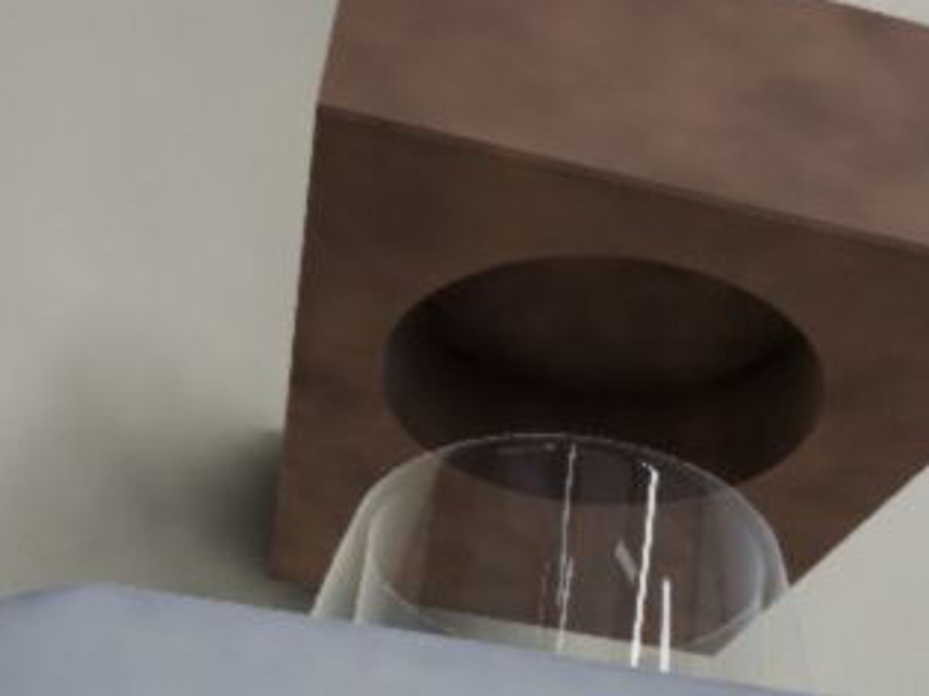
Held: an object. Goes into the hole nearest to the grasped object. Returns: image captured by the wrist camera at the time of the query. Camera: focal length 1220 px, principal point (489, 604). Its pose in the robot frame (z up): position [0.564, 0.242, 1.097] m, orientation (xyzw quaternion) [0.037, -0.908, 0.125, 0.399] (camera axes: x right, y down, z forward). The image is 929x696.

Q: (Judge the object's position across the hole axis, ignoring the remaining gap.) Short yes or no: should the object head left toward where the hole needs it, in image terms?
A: No
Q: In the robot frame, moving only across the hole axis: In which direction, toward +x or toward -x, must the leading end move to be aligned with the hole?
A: -x
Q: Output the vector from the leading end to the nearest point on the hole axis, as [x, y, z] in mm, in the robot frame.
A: [-12.1, 2.5, -6.7]
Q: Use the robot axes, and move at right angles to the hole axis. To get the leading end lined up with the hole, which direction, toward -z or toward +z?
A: -z
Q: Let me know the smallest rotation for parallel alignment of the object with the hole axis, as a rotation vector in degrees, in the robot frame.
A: [-4, 1, 5]
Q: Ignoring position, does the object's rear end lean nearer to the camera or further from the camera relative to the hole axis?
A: Nearer
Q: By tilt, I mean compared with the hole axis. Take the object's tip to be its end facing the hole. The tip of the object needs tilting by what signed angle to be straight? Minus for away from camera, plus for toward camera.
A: +6°
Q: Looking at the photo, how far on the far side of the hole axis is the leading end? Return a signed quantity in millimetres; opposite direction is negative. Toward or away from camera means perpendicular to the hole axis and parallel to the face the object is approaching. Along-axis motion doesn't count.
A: -14
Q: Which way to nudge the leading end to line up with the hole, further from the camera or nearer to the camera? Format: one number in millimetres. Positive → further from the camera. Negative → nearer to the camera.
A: 14
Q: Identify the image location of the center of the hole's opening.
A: (597, 400)
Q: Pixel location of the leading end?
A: (563, 562)
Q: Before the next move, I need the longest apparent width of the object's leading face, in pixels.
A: 431 px
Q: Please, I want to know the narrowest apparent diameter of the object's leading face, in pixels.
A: 228 px
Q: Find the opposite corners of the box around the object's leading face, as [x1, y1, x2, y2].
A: [353, 430, 781, 661]
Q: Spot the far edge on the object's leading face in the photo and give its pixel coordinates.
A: (556, 659)
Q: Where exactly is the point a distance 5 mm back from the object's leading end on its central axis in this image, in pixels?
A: (560, 594)
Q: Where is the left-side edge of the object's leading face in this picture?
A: (353, 544)
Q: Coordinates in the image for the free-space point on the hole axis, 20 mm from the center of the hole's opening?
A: (588, 512)
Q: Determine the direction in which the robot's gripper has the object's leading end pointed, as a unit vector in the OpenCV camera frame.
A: [0.12, -0.86, 0.49]
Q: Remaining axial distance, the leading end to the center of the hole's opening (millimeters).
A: 35 mm
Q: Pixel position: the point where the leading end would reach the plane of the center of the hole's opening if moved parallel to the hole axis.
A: (582, 347)
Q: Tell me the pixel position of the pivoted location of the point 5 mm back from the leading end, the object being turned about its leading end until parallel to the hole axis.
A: (560, 596)
